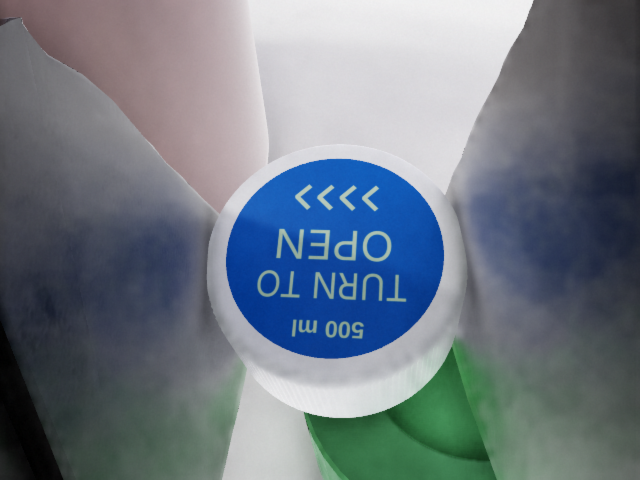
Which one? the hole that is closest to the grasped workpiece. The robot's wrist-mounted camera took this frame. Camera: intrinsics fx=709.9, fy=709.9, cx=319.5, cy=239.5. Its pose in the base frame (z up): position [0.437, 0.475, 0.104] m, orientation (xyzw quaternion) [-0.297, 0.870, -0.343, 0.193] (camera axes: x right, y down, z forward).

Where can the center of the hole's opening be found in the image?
x=476, y=361
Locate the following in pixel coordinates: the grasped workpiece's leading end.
x=343, y=302
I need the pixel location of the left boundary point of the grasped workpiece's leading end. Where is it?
x=230, y=307
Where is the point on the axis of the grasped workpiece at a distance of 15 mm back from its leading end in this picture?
x=334, y=257
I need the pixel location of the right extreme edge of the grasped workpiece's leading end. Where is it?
x=458, y=298
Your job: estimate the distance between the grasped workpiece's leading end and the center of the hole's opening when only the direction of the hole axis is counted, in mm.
17.4 mm
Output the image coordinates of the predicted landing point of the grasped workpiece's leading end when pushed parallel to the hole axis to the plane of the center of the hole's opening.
x=355, y=378
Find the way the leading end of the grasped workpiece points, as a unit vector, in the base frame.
[0.25, -0.25, -0.94]
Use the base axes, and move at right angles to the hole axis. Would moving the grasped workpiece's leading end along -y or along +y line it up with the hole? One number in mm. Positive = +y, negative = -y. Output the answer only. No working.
-12.8
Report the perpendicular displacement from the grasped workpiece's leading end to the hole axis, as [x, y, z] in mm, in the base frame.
[-12.8, -12.8, 0.0]
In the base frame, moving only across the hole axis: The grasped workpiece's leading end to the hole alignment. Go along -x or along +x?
-x
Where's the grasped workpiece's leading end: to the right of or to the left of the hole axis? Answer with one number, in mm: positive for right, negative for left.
-18.0
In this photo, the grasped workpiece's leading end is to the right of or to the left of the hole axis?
left
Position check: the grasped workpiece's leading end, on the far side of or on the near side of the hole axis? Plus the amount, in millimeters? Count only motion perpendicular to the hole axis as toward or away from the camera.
near side, 2.0 mm
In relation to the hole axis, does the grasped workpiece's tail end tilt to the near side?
yes
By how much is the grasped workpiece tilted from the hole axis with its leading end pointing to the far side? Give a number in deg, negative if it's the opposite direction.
21
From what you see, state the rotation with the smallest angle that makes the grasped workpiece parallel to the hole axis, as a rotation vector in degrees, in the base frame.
[14, 15, 0]
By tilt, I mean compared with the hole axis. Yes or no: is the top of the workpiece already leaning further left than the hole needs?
no
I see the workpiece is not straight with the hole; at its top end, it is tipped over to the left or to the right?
It is tipped to the right.
